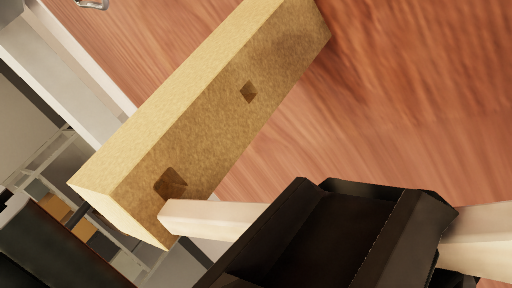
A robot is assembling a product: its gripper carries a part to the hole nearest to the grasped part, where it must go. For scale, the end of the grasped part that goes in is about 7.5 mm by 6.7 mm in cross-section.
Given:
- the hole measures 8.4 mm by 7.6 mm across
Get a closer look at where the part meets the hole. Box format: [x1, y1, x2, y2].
[110, 120, 250, 260]
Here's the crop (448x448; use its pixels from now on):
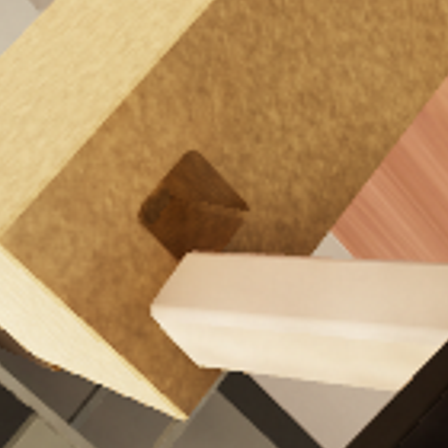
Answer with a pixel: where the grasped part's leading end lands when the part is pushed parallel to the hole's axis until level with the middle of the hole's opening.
(177, 303)
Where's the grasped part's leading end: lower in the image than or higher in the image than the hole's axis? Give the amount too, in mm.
7.4 mm lower
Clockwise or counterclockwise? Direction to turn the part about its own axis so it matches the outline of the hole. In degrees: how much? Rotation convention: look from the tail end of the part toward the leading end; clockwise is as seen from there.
1 degree counterclockwise
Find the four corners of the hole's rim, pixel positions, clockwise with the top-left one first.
(192, 144), (253, 211), (197, 281), (132, 215)
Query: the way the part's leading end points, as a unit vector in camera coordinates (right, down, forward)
[-0.77, 0.04, 0.64]
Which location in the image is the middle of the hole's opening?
(194, 213)
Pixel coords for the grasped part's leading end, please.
(190, 307)
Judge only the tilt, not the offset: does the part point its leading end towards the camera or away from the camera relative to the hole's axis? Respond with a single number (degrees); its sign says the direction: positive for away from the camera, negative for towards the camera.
-7
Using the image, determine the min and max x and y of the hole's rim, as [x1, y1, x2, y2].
[132, 144, 253, 281]
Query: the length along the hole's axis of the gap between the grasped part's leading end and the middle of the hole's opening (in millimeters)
2.1
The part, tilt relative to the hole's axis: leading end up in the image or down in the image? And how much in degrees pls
7 degrees down
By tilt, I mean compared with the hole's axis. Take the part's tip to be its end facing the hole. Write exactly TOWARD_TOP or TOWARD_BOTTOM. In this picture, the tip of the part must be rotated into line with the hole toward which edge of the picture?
TOWARD_TOP
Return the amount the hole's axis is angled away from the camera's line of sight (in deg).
31
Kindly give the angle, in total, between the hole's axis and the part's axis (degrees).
10
